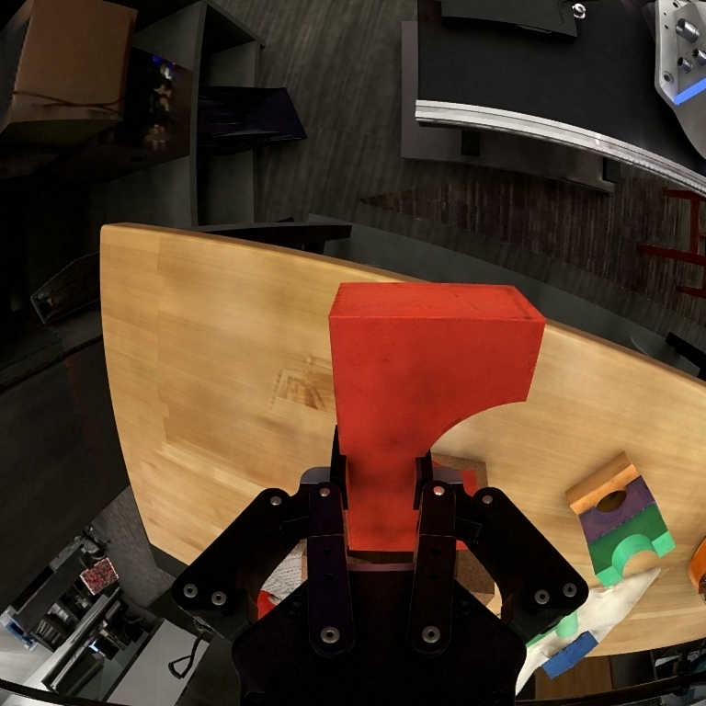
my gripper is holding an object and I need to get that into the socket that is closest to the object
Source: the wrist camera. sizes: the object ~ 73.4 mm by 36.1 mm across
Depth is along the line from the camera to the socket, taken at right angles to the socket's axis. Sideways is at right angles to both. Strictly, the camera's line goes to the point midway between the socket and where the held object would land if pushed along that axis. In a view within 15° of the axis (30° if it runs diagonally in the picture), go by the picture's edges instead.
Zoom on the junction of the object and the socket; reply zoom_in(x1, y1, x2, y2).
zoom_in(260, 170, 690, 600)
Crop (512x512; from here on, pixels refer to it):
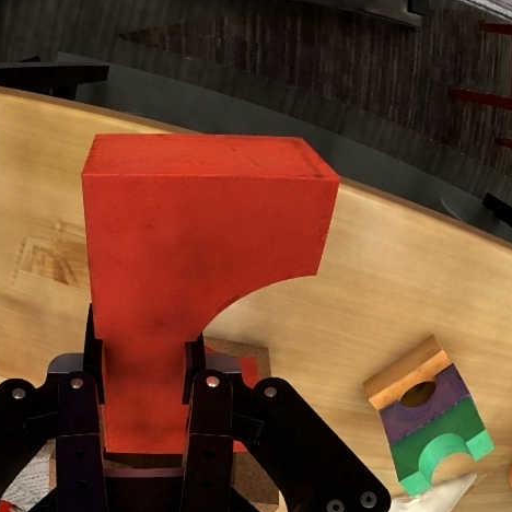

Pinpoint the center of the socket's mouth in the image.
[170, 446]

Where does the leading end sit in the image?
[178, 424]

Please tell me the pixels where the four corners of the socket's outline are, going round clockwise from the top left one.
[113, 408], [237, 433], [234, 485], [95, 457]

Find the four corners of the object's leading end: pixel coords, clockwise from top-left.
[111, 396], [242, 396], [251, 451], [105, 452]

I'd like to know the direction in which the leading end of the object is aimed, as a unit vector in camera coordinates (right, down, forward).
[0.04, 0.87, 0.49]

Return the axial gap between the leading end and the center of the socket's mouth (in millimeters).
19.9

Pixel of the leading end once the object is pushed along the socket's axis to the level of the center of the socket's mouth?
[171, 446]

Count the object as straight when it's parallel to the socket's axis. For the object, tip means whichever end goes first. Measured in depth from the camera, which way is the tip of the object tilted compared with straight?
Away from the camera

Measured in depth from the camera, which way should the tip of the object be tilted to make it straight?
Toward the camera

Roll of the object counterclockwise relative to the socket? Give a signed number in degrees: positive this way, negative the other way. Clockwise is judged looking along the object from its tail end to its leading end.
10

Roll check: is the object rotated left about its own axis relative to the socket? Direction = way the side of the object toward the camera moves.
No

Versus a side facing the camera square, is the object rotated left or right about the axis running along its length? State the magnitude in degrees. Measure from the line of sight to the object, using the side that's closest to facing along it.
9° right

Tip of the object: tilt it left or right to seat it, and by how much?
Left by 5°
